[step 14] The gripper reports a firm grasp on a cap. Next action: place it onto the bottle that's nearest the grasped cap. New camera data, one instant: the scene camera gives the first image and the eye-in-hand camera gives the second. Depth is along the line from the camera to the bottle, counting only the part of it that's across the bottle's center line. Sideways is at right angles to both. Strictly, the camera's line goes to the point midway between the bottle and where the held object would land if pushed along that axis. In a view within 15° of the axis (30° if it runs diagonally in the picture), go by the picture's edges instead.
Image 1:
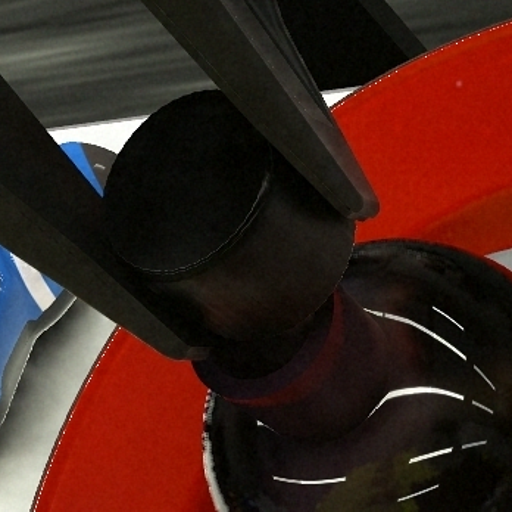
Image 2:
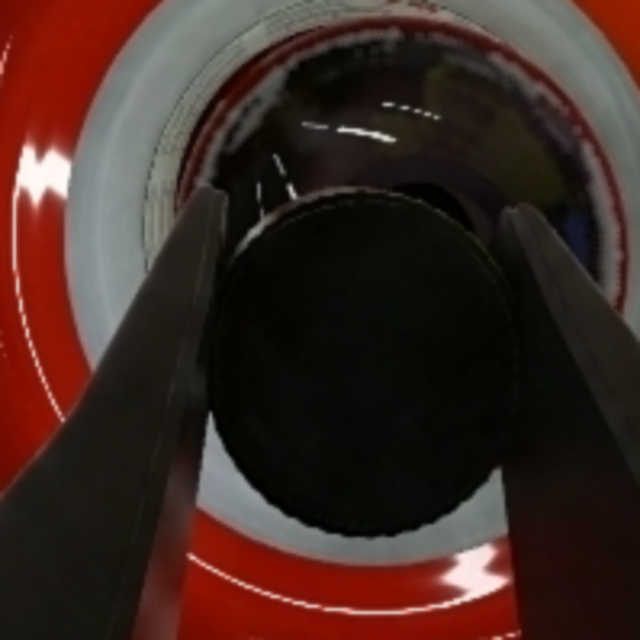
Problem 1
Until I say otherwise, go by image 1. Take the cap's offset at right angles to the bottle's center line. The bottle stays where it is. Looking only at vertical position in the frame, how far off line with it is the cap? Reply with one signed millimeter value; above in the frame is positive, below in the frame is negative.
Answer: +8.3 mm
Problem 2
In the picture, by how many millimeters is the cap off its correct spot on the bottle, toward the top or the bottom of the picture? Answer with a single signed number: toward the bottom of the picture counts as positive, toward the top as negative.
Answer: -8.3 mm
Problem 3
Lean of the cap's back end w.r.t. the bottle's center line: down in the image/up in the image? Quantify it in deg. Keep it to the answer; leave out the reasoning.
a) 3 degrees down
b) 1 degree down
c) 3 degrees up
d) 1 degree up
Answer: a
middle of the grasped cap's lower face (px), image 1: (267, 246)
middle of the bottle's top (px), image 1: (258, 320)
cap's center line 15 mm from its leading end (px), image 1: (206, 200)
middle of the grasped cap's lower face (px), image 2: (350, 330)
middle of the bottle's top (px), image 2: (422, 267)
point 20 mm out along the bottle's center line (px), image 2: (441, 288)
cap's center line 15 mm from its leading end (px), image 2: (363, 349)
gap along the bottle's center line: 3.9 mm
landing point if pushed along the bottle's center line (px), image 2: (349, 325)
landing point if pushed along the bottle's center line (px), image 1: (282, 258)
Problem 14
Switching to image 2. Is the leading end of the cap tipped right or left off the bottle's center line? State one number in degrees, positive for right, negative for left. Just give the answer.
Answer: -3
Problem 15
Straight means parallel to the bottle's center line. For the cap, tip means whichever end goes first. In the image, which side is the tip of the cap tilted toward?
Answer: Left
